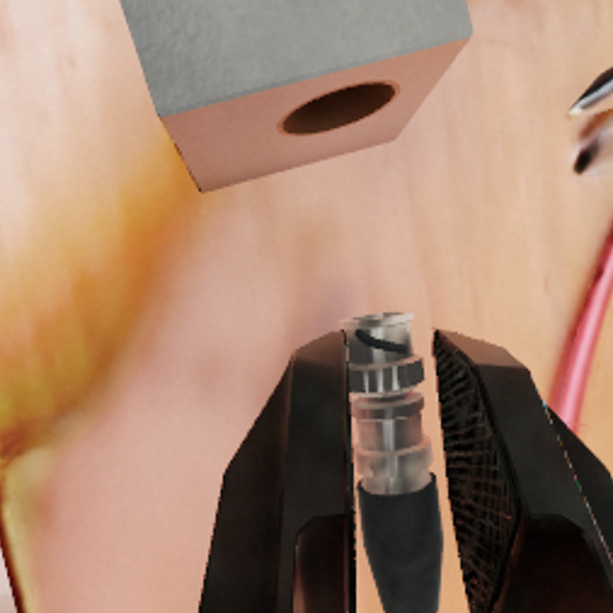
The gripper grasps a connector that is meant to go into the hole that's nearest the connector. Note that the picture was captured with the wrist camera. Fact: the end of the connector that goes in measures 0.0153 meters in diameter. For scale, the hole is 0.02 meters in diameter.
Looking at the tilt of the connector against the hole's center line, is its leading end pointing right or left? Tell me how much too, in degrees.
right, 9°
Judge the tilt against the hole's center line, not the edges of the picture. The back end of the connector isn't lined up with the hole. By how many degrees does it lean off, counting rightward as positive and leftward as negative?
-9°
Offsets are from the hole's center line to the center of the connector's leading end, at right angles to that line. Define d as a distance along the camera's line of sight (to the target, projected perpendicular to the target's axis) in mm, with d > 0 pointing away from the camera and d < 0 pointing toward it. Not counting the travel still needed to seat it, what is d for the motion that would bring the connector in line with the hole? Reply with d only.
2.7
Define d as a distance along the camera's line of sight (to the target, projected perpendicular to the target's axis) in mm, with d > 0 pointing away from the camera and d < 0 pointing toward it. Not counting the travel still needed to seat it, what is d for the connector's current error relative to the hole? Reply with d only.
-2.7
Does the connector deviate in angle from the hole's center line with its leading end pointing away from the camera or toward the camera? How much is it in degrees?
toward, 1°
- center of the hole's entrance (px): (338, 110)
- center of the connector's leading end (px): (376, 316)
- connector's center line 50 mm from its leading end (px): (407, 571)
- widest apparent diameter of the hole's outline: 119 px
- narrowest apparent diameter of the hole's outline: 36 px
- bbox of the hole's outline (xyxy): [281, 83, 394, 134]
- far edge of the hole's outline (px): (341, 126)
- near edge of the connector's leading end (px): (376, 319)
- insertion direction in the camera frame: [-0.28, -0.94, -0.18]
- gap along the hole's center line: 35.1 mm
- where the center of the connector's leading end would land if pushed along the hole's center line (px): (318, 112)
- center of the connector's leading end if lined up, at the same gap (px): (393, 310)
